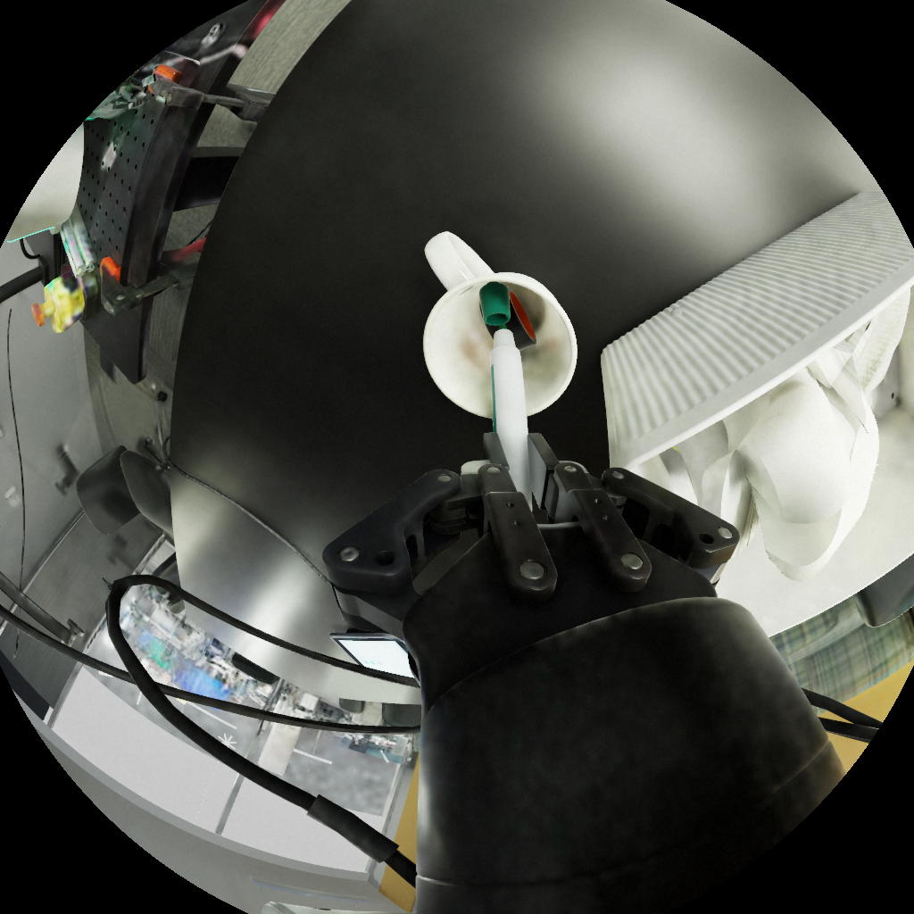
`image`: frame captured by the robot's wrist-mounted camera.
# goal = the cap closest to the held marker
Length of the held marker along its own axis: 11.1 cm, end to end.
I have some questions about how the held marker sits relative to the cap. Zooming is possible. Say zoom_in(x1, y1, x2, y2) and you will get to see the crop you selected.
zoom_in(450, 270, 560, 380)
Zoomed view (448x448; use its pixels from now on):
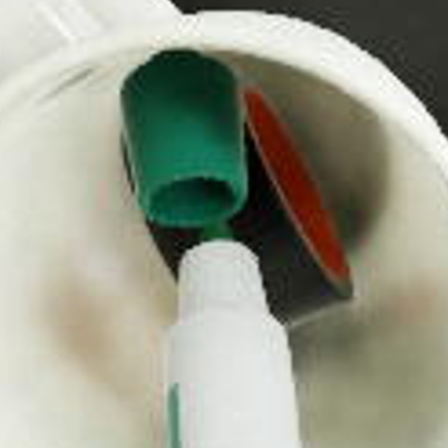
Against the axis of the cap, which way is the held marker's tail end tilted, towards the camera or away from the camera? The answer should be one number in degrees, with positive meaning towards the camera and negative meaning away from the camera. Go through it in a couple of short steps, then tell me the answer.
If it were straight, the held marker would be seen about 58° from end-on
It's seen about 51° from end-on
Its tail end leans 58 - 51 = 7° towards the camera, so its leading end points away from the camera
=> 7
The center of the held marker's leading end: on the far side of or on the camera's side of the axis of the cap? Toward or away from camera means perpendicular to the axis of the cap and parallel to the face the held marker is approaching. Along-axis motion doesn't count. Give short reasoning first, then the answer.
Leading end at (215, 225), cap at (192, 201)
Gap along the axis ≈ 6.7 mm
Pushed straight in, it lands at (212, 188)
Its miss has a component of 11.5 px towards the camera
Scale that way ≈ 3.52 px/mm
Offset = 11.5 / 3.52 = 3.3 mm
=> Camera's side
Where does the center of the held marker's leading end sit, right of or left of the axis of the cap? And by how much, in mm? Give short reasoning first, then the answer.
Leading end at (215, 225), cap at (192, 201)
Gap along the axis ≈ 6.7 mm
Pushed straight in, it lands at (212, 188)
Its miss has a component of 20.4 px right
Scale that way ≈ 6.62 px/mm
Offset = 20.4 / 6.62 = 3.1 mm
=> Right, 3.1 mm
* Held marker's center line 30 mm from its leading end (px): (229, 392)
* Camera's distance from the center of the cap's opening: 22.0 cm
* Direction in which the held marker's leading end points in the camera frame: [0.00, -0.95, 0.30]
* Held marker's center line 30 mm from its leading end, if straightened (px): (229, 405)
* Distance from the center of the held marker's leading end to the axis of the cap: 4.5 mm
